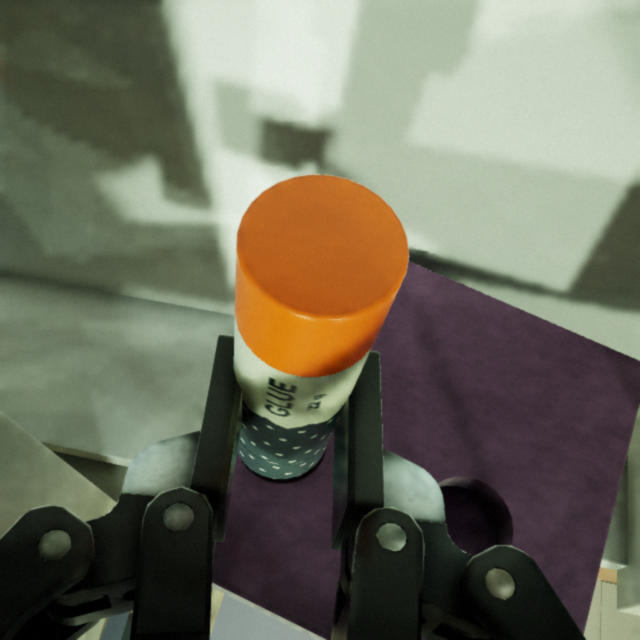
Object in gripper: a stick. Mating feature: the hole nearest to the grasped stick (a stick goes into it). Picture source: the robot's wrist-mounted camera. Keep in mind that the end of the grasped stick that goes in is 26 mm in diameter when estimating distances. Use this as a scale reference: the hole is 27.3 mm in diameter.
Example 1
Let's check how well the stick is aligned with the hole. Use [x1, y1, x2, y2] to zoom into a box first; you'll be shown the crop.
[80, 200, 430, 550]
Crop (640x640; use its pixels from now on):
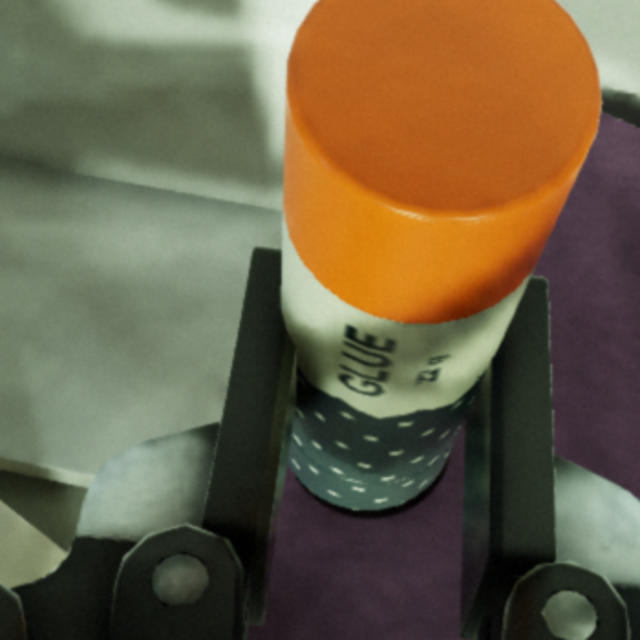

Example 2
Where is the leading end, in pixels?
(366, 424)

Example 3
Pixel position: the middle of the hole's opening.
(369, 433)

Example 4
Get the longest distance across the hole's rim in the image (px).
169 px

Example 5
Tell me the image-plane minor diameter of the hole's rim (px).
163 px

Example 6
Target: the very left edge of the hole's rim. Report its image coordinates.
(285, 420)

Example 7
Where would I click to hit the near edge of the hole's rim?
(356, 518)

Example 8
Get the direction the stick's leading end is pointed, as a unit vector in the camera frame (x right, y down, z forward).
[-0.11, 0.45, 0.89]

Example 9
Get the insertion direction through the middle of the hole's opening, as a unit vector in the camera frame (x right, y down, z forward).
[-0.10, 0.44, 0.89]

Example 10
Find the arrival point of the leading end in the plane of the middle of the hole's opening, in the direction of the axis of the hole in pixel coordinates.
(361, 455)

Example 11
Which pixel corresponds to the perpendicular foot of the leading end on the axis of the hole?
(374, 401)

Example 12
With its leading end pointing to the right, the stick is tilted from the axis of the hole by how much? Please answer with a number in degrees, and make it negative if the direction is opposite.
-1

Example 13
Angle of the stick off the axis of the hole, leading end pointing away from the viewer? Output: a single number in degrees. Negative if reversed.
-1

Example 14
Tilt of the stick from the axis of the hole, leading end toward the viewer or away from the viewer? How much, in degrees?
Toward, 1°

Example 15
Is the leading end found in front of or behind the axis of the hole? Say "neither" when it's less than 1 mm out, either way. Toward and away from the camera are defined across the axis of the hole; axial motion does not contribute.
In front

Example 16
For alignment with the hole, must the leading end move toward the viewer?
No

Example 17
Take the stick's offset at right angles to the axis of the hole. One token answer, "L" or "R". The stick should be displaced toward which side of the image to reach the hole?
R

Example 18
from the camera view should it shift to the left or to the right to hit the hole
to the right
